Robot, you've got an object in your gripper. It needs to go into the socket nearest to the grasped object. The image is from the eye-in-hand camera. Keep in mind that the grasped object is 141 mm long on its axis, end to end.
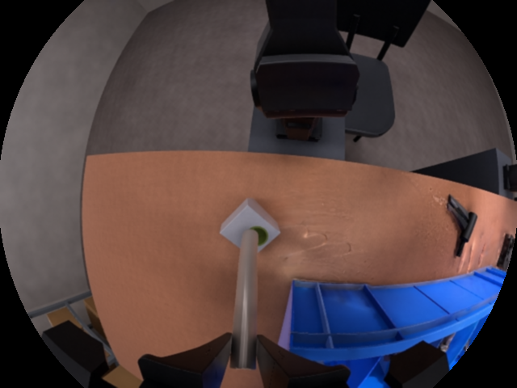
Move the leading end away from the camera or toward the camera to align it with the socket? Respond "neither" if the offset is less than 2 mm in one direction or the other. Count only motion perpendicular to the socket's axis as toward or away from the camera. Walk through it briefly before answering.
Leading end at (250, 234), socket at (256, 236)
Gap along the axis ≈ 7.6 mm
Pushed straight in, it lands at (250, 230)
Its miss has a component of 6.2 px toward the camera
Scale that way ≈ 0.72 px/mm
Offset = 6.2 / 0.72 = 8.6 mm
Final answer: away
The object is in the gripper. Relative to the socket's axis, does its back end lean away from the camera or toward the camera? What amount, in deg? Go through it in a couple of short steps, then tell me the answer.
Leading end at (250, 234)
50 mm back along its center line: (248, 271)
If it were straight, that would be at (252, 262)
The difference has a component of 9.7 px away from the camera
At about 0.8 px/mm, that's 9.7 / 0.8 = 12.1 mm
Its back end leans asin(12.1 / 50) = 14° that way, so its leading end points toward the camera
Final answer: 14° away
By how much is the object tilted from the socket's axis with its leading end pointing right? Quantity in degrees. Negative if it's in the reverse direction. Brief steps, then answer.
Leading end at (250, 234)
50 mm back along its center line: (248, 271)
If it were straight, that would be at (252, 262)
The difference has a component of 5.6 px left
At about 1.08 px/mm, that's 5.6 / 1.08 = 5.2 mm
Its back end leans asin(5.2 / 50) = 6° that way, so its leading end points right
Final answer: 6
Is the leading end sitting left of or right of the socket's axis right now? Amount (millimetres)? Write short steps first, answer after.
Leading end at (250, 234), socket at (256, 236)
Gap along the axis ≈ 7.6 mm
Pushed straight in, it lands at (250, 230)
Its miss has a component of 6.1 px left
Scale that way ≈ 0.84 px/mm
Offset = 6.1 / 0.84 = 7.3 mm
Final answer: 7.3 mm left
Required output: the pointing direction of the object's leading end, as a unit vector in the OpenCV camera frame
[0.01, -0.54, 0.84]
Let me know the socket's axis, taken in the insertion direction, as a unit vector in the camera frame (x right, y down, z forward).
[-0.07, -0.31, 0.95]
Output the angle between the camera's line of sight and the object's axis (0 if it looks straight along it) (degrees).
45
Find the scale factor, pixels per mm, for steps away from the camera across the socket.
0.7
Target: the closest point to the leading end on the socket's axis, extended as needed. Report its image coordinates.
(257, 239)
